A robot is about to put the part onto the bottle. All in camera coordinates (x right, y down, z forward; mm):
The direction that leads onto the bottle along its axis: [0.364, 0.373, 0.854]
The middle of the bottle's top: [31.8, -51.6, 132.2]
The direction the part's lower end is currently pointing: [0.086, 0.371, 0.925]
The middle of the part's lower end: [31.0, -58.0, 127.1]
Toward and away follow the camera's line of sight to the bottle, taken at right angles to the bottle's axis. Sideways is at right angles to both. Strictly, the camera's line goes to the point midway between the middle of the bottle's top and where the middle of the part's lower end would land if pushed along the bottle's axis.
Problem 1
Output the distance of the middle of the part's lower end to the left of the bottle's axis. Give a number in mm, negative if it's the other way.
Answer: -2
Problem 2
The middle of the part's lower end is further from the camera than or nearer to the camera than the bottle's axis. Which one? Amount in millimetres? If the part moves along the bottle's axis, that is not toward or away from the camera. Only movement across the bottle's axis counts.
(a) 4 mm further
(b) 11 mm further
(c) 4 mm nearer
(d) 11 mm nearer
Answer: a
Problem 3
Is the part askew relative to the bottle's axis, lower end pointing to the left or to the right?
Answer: left
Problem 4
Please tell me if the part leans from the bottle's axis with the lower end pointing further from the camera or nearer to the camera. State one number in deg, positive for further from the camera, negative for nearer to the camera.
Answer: 3
